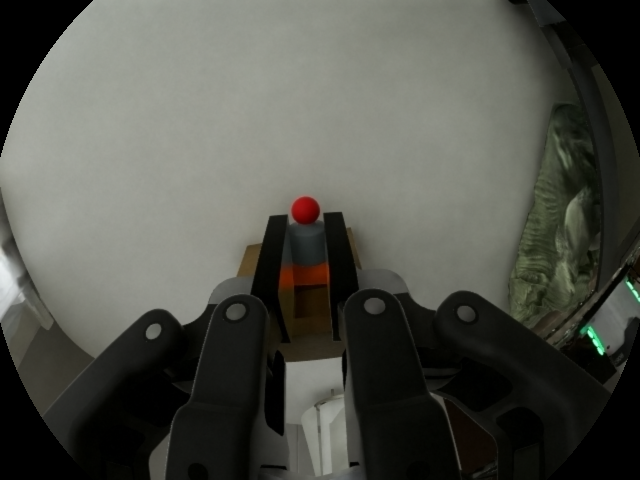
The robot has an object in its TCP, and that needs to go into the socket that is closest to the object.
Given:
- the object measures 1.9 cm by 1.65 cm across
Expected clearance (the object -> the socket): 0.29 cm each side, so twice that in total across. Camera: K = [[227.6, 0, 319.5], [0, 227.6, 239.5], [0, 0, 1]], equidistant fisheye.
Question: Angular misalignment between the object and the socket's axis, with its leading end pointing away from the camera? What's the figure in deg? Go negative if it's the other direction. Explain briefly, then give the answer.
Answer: If it were straight, the object would be seen about 48° from end-on
It's seen about 54° from end-on
Its rear end leans 54 - 48 = 6° further from the camera, so its leading end points nearer to the camera
Answer: -6

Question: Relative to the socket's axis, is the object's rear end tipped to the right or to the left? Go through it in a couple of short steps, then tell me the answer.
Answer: Leading end at [311, 272]
30 mm back along its center line: [304, 199]
If it were straight, that would be at [292, 204]
The difference has a component of 13.4 px to the right
At about 3.05 px/mm, that's 13.4 / 3.05 = 4.4 mm
Its rear end leans asin(4.4 / 30) = 8° that way, so its leading end points to the left
Answer: Right

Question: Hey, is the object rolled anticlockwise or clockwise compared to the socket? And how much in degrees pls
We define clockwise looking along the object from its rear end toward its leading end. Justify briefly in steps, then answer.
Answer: Across its leading end, its midline runs from [291, 273] to [330, 271]
Matched to the socket, that would run from [291, 273] to [330, 271]
So it's rolled about 0°
Answer: 0°

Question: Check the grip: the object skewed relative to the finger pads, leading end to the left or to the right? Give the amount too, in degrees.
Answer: 0°

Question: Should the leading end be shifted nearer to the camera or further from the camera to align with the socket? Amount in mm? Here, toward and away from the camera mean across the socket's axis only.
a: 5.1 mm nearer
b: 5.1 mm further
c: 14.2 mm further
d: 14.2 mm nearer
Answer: a
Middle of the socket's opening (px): [314, 290]
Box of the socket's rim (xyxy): [285, 265, 346, 319]
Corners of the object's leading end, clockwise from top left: [293, 261], [329, 259], [332, 286], [289, 288]
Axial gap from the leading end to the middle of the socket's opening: 5.3 mm
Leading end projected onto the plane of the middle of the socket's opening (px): [313, 281]
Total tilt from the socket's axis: 10°
